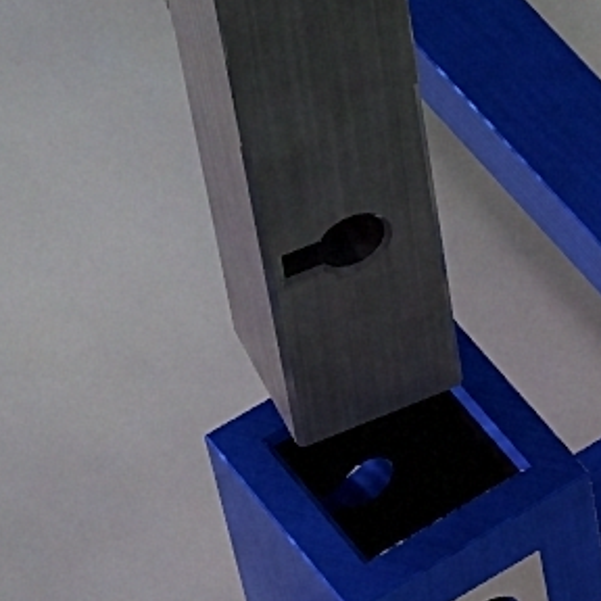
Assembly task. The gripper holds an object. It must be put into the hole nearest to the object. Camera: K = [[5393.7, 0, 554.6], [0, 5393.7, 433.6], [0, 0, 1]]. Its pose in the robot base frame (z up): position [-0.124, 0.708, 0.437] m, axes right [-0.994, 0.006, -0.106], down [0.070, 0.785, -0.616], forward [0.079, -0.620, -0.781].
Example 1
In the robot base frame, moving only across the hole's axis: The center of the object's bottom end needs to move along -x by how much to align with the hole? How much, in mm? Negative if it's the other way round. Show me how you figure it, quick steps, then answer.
Move right ≈ 2.9 mm, along [-0.98, -0.18, 0.00]
Move farther from the camera ≈ -3.9 mm, along [0.18, -0.98, 0.00]
x: 2.9 × -0.98 + -3.9 × 0.18 = -3.5 mm
Answer: 3.5
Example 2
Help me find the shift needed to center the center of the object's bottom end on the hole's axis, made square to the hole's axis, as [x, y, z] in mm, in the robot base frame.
[-3.5, 3.3, 0.0]
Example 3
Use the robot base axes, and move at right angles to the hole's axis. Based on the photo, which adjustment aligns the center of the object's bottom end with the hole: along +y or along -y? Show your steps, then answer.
Move right ≈ 2.9 mm, along [-0.98, -0.18, 0.00]
Move farther from the camera ≈ -3.9 mm, along [0.18, -0.98, 0.00]
y: 2.9 × -0.18 + -3.9 × -0.98 = 3.3 mm
Answer: +y
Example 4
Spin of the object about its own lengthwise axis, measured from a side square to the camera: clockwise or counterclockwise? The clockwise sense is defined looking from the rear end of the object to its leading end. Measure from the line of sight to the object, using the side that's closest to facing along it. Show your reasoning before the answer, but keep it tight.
Across its leading end, its midline runs from x=266, y=391 to x=430, y=326
Square to the camera, that would run from x=260, y=373 to x=436, y=343
So it's rolled about 15° counterclockwise
Answer: counterclockwise
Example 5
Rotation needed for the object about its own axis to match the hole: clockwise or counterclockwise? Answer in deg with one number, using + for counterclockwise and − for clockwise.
9
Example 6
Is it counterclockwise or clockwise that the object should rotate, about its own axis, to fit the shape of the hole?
counterclockwise
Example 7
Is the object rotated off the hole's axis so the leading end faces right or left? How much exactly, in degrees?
left, 1°
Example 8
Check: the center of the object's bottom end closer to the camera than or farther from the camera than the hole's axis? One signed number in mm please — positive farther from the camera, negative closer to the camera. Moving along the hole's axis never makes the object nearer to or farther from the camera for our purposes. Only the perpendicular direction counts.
3.9
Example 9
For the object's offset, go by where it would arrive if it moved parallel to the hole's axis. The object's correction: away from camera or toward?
Toward the camera.
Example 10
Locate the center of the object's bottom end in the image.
x=348, y=358
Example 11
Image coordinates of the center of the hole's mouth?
x=395, y=453
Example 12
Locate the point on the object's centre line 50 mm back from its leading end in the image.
x=295, y=55
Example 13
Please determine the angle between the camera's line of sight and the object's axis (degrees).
40°
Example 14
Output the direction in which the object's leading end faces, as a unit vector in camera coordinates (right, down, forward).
[0.08, 0.62, 0.78]
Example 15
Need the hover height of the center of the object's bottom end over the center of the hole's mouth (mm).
13.5 mm
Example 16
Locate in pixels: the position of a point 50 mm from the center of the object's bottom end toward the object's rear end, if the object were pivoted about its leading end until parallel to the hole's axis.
x=283, y=57
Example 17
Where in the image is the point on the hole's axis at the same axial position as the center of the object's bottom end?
x=379, y=379
